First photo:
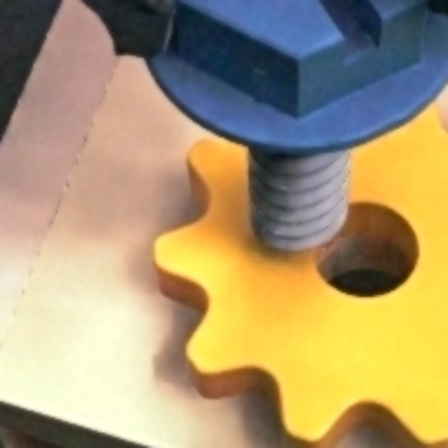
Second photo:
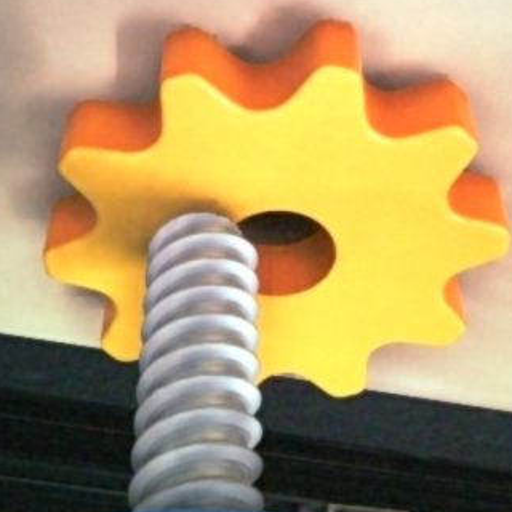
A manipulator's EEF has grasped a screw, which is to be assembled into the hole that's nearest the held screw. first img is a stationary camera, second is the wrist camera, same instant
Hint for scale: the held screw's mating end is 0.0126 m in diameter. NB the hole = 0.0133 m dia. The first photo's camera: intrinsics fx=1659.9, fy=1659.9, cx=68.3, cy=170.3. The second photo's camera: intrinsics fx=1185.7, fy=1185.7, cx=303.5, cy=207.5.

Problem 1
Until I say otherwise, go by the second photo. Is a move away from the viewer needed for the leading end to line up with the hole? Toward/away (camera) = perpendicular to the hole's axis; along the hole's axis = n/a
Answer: Yes
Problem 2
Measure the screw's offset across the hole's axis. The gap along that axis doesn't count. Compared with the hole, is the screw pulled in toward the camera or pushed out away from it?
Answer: Pulled in
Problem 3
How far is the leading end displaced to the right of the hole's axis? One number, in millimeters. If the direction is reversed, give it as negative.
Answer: -9
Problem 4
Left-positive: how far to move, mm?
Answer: -9 mm
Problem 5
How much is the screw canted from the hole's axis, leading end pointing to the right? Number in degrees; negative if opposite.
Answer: -0.8
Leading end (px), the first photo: (293, 218)
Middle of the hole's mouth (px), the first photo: (364, 248)
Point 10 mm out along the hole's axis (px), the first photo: (366, 212)
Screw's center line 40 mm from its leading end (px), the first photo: (294, 48)
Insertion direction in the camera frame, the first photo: [0.13, 0.48, 0.87]
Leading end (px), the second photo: (197, 247)
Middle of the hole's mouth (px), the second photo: (277, 255)
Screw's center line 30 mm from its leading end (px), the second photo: (190, 466)
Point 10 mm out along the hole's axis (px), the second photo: (279, 318)
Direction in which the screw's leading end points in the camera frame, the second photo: [-0.05, -0.65, 0.76]
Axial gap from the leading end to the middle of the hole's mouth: 2 mm
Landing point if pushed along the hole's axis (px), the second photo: (198, 236)
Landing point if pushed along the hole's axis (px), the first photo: (294, 225)
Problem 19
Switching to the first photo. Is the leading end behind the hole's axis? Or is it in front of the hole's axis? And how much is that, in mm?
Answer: Behind, 3 mm
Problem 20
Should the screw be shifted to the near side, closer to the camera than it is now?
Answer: Yes
